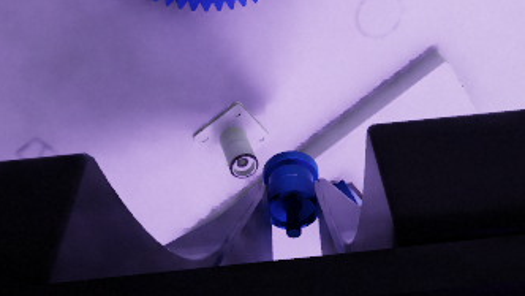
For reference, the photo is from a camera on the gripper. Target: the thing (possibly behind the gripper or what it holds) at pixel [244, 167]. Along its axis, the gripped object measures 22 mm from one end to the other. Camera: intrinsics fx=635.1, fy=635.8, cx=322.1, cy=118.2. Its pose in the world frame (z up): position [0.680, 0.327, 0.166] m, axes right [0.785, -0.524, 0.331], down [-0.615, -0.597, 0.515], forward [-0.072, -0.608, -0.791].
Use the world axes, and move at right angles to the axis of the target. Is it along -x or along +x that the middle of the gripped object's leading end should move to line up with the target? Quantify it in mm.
11.4 mm -x

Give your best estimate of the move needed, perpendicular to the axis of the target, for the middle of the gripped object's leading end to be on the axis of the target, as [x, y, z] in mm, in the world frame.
[-11.4, 0.4, 0.0]

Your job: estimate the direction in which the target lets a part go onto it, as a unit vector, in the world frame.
[0.00, 0.00, -1.00]

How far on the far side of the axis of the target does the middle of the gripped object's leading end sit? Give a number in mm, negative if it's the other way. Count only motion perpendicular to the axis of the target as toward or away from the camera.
-3.0

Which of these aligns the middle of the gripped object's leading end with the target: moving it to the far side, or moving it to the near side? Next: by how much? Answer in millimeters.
3.0 mm to the far side

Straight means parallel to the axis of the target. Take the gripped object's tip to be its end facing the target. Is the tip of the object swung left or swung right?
It's swung right.

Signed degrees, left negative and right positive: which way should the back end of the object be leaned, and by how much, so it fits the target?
+15°
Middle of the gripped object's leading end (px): x=290, y=170
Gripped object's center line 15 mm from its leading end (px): x=292, y=211
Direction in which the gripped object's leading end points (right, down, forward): [-0.07, -0.60, 0.80]
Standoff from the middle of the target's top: 13.4 mm
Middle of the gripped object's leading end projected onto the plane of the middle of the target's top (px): x=276, y=143
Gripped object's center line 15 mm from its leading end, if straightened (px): x=308, y=206
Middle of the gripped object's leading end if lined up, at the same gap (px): x=256, y=196
